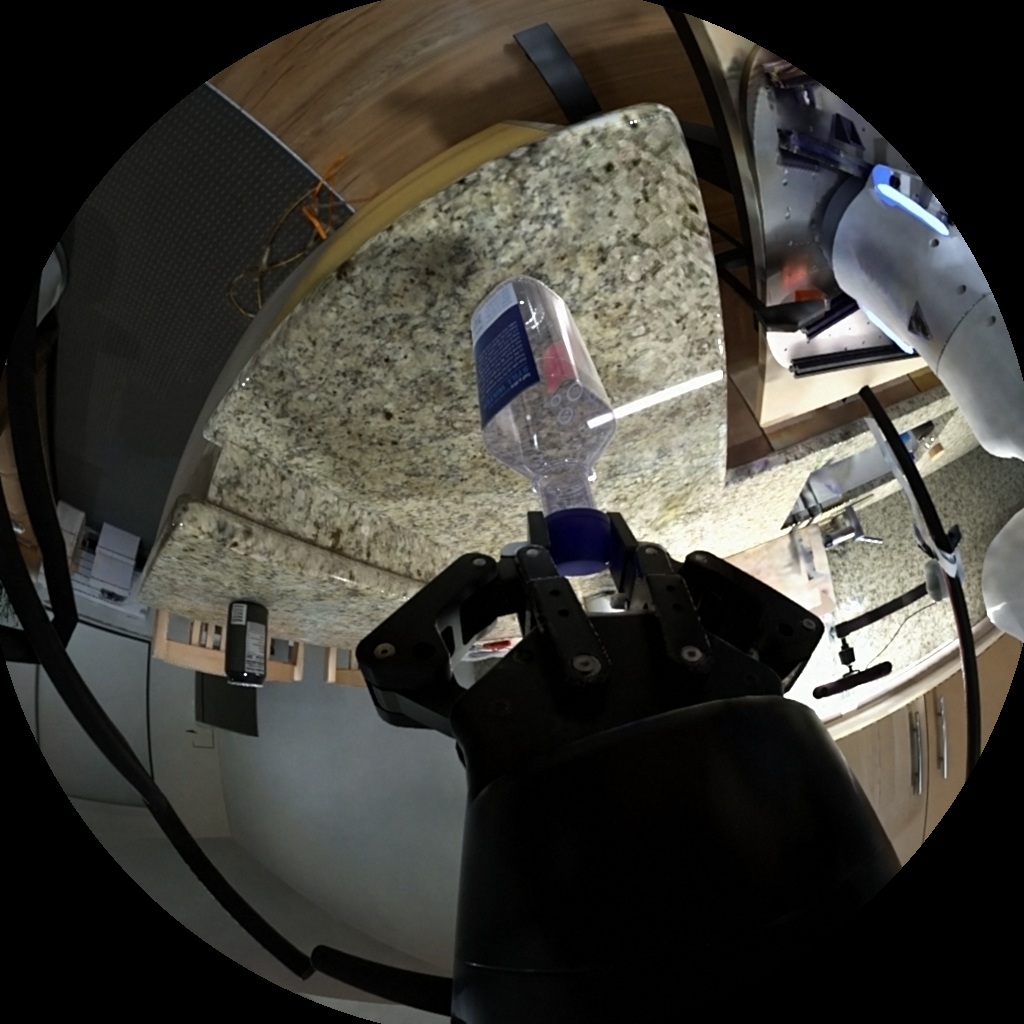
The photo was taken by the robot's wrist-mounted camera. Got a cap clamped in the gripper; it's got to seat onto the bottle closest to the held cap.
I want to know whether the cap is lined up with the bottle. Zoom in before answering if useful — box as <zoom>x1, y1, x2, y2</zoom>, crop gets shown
<zoom>520, 450, 640, 570</zoom>
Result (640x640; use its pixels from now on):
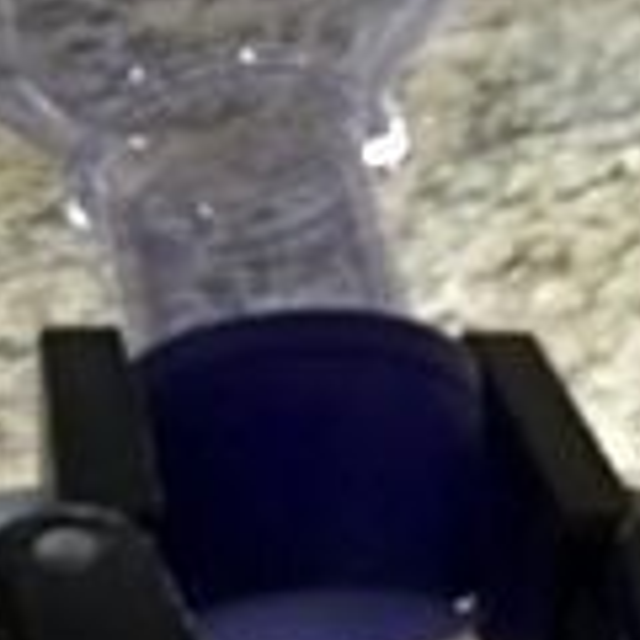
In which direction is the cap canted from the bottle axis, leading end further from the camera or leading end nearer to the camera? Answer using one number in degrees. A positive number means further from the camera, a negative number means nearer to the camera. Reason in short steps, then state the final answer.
If it were straight, the cap would be seen about 66° from end-on
It's seen about 67° from end-on
Its tail end leans 67 - 66 = 1° further from the camera, so its leading end points nearer to the camera
So: -1
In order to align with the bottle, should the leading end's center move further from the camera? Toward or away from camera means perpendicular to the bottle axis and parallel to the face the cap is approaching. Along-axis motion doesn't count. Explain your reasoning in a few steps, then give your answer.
Leading end at [293, 385], bottle at [279, 371]
Gap along the axis ≈ 2.8 mm
Pushed straight on, it lands at [286, 356]
Its miss has a component of 12.4 px nearer to the camera
Scale that way ≈ 4.86 px/mm
Offset = 12.4 / 4.86 = 2.6 mm
So: yes
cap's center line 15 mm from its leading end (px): [306, 553]
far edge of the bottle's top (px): [292, 426]
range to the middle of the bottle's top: 16.9 cm
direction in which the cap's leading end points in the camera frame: [0.00, -0.91, 0.42]
